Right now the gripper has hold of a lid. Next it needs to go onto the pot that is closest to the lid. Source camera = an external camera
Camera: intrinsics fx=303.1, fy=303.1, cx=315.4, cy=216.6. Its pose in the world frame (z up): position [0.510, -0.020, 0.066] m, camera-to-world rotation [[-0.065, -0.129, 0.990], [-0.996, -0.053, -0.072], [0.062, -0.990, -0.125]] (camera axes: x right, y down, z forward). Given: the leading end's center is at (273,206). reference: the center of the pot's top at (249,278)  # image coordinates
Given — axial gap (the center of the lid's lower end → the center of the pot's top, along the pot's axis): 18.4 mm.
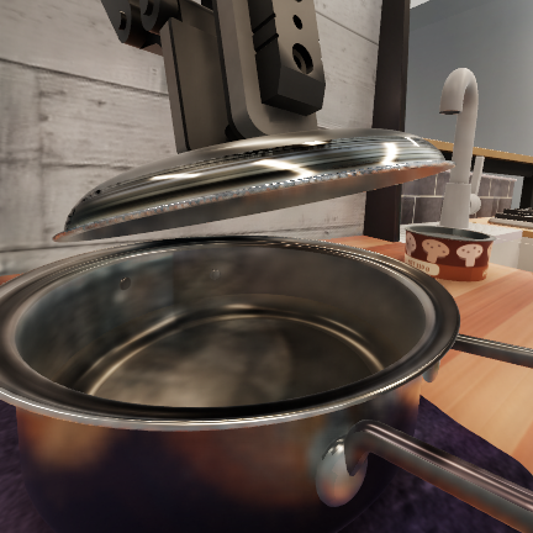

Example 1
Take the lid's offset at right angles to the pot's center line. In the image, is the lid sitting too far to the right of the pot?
Yes

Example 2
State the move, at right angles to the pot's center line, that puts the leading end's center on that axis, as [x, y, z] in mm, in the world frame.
[-5.2, 4.8, 0.0]

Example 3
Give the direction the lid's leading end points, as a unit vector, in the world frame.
[-0.12, -0.25, -0.96]

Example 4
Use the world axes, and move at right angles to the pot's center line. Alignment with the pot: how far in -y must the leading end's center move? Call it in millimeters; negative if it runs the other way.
-5

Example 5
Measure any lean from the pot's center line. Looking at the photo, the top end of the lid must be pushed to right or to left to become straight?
right

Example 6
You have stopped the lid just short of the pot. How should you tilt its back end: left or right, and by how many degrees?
Right, 13°

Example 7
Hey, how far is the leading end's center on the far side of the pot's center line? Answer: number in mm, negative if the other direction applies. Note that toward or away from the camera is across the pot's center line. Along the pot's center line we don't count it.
5

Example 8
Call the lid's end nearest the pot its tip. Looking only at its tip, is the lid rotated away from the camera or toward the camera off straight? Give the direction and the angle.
Toward the camera, 9°

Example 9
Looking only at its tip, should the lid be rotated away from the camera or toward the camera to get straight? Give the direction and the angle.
Away from the camera, 9°
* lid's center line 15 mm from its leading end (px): (262,151)
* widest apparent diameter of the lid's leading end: 410 px
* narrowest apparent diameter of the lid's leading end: 22 px
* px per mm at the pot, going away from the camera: 1.3
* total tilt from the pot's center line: 16 degrees
